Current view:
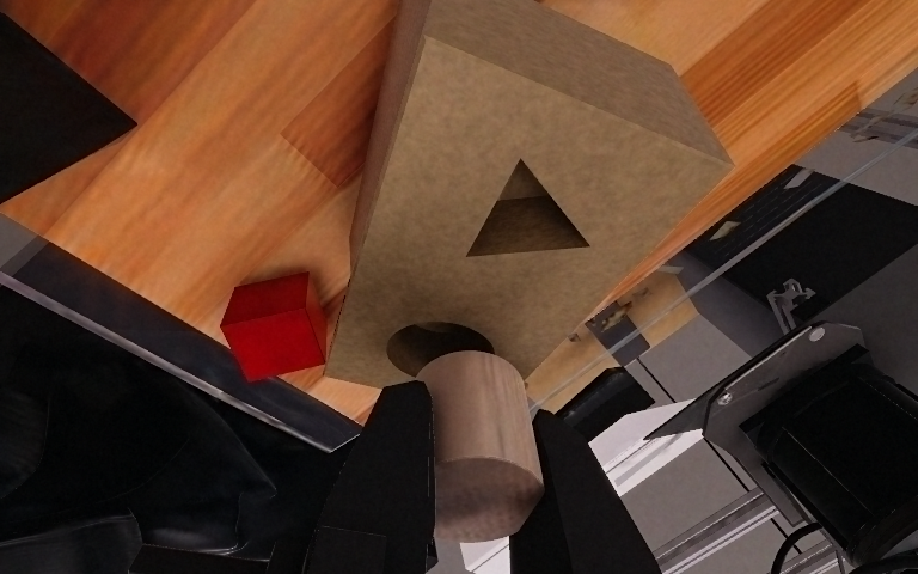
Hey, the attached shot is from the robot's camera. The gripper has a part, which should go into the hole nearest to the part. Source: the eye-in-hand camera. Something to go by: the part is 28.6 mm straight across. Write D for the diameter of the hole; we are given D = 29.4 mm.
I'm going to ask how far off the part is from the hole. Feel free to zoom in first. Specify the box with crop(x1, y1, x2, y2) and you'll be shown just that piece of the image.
crop(340, 250, 630, 540)
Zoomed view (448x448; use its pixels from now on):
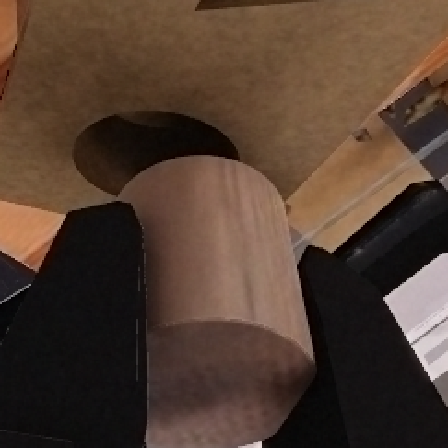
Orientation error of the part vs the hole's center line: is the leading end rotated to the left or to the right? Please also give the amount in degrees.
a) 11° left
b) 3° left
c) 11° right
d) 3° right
b
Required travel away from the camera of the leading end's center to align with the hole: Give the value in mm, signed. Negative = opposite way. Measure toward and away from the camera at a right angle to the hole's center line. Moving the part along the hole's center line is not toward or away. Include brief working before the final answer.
Leading end at (198, 220), hole at (156, 161)
Gap along the axis ≈ 11.3 mm
Pushed straight in, it lands at (200, 162)
Its miss has a component of 2.0 px nearer to the camera
Scale that way ≈ 3.15 px/mm
Offset = 2.0 / 3.15 = 0.6 mm
Answer: 0.6
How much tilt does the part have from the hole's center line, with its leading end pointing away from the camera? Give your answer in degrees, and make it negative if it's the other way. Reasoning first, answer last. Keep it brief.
If it were straight, the part would be seen about 61° from end-on
It's seen about 45° from end-on
Its back end leans 61 - 45 = 16° nearer to the camera, so its leading end points further from the camera
Answer: 16
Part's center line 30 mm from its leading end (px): (206, 391)
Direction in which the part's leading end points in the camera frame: [-0.02, -0.53, 0.85]
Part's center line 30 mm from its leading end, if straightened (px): (191, 420)
